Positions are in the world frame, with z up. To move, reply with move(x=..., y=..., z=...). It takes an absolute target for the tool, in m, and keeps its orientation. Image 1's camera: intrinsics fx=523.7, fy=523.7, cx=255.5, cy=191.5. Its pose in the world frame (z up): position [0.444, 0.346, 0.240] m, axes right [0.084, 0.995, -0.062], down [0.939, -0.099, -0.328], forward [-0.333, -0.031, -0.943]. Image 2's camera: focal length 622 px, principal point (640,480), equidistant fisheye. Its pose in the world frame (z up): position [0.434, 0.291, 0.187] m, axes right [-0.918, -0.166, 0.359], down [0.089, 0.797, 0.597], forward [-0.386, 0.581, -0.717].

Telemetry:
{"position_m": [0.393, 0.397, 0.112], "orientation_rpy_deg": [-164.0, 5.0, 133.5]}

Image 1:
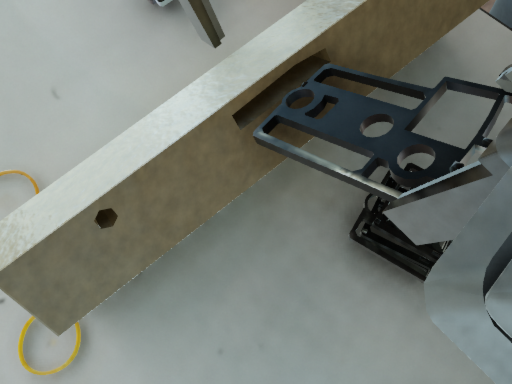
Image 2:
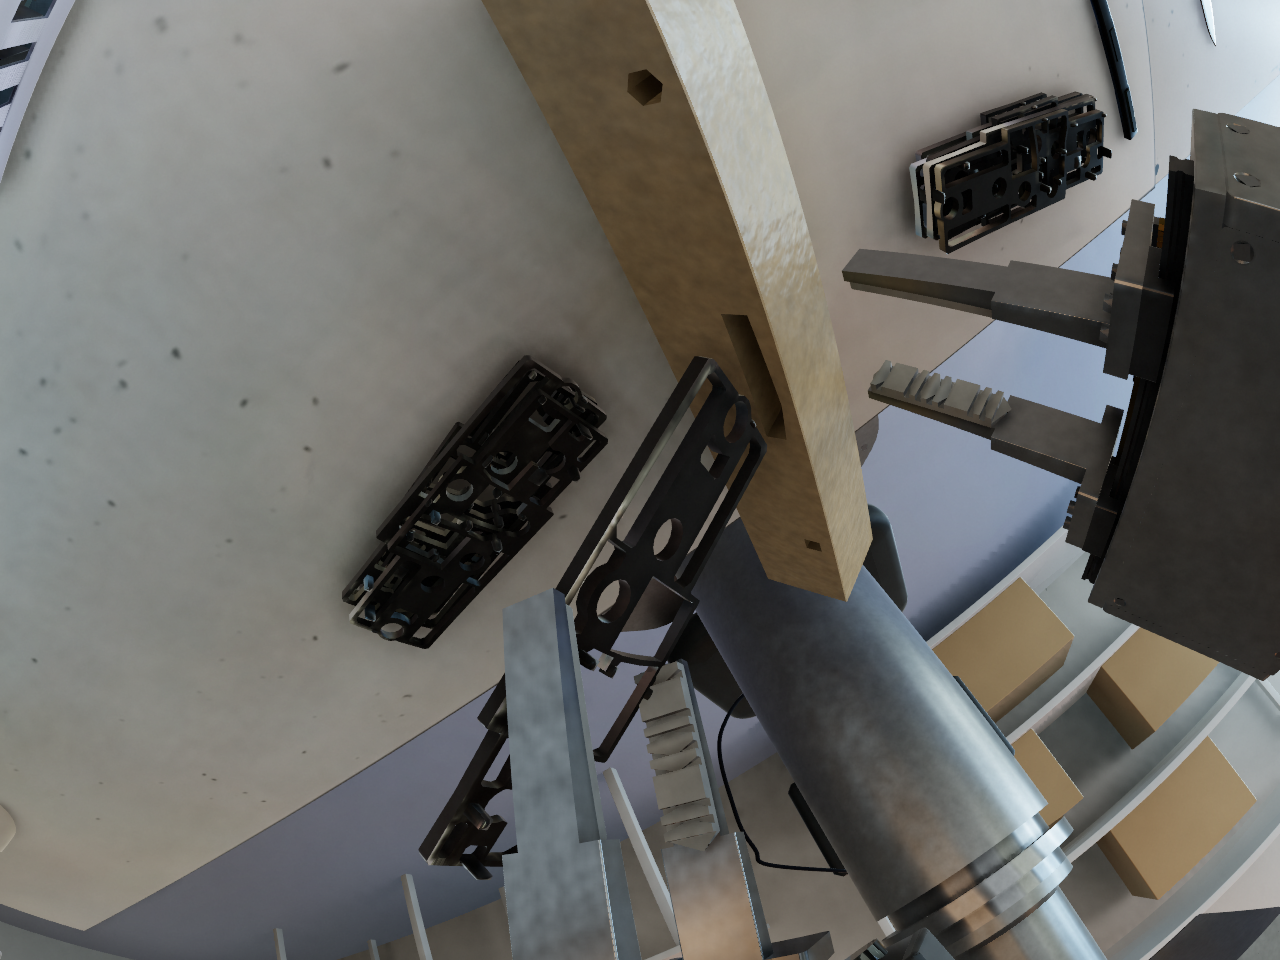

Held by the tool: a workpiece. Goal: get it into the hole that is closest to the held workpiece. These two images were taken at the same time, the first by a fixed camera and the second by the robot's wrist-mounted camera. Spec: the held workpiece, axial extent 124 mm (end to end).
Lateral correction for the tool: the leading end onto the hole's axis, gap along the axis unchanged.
move(x=0.391, y=0.401, z=0.112)
